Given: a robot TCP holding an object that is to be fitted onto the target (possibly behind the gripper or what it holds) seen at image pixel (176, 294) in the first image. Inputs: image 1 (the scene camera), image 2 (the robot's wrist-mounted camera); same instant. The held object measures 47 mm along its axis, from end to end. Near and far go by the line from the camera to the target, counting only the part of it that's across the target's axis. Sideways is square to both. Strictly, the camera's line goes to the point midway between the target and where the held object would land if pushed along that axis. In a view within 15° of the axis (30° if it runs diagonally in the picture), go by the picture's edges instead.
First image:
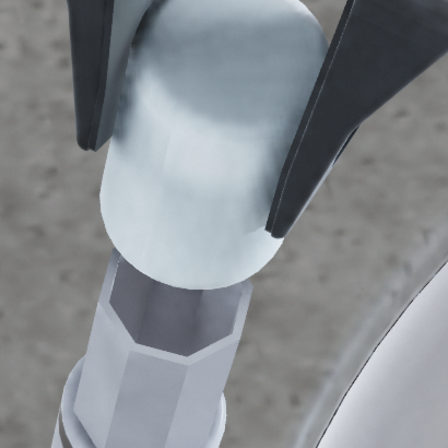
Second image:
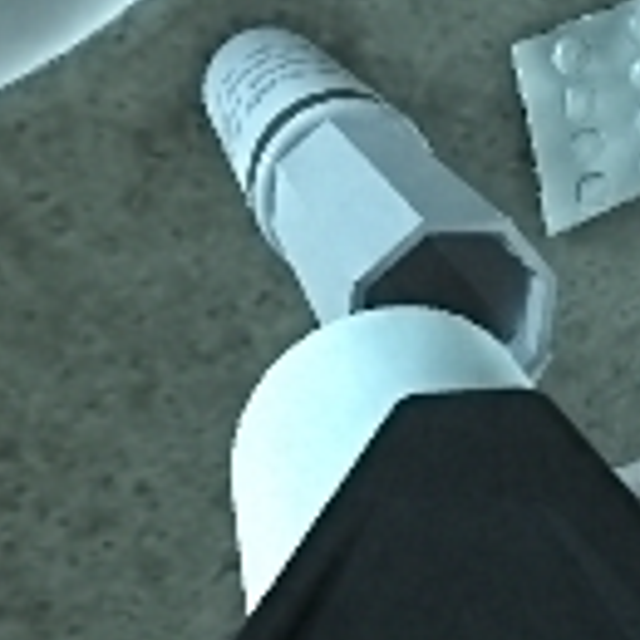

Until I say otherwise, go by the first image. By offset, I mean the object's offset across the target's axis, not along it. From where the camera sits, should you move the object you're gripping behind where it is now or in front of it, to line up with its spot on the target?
In front
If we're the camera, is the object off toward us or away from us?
away from us
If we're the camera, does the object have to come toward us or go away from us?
toward us
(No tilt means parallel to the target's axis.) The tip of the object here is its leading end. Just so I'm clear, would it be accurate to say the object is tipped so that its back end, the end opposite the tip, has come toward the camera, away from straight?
No
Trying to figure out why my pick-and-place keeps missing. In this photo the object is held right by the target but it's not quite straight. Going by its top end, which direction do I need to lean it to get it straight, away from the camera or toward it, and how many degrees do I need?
Toward the camera, 4°
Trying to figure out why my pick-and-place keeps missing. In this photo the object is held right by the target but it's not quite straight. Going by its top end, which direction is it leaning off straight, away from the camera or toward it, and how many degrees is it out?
Away from the camera, 4°
